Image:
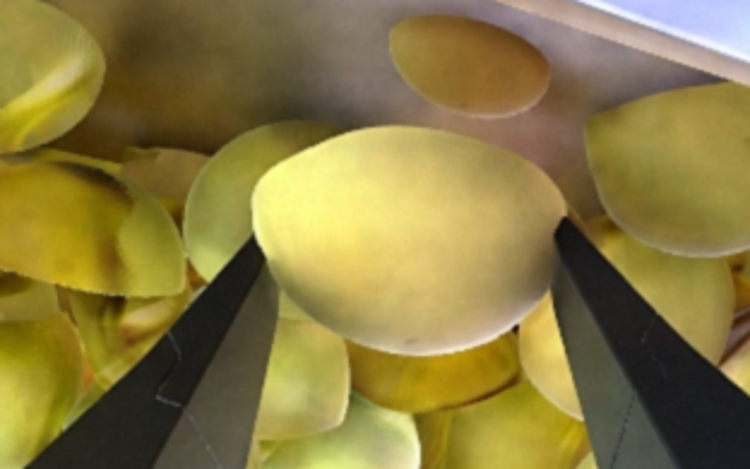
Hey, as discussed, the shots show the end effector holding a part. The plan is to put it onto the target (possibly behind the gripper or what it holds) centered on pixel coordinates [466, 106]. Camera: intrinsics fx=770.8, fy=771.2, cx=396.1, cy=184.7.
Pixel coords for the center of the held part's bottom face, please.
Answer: [412, 218]
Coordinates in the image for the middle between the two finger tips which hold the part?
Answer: [412, 232]
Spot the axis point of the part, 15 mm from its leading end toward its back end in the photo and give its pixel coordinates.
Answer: [415, 279]
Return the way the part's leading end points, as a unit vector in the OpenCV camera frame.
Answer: [-0.04, -0.82, 0.57]
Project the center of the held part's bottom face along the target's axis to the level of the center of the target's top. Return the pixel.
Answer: [422, 110]
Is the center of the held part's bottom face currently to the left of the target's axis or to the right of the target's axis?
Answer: Left
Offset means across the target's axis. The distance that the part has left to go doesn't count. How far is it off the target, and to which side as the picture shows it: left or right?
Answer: 10.1 mm to the left
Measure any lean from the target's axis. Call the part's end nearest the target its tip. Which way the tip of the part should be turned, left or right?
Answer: It should be turned to the right.
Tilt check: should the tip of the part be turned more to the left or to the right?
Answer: right
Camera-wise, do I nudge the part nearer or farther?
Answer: nearer
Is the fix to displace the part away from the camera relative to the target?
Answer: No
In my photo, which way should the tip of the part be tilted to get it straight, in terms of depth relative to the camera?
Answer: Toward the camera
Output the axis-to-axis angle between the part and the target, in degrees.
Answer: 15
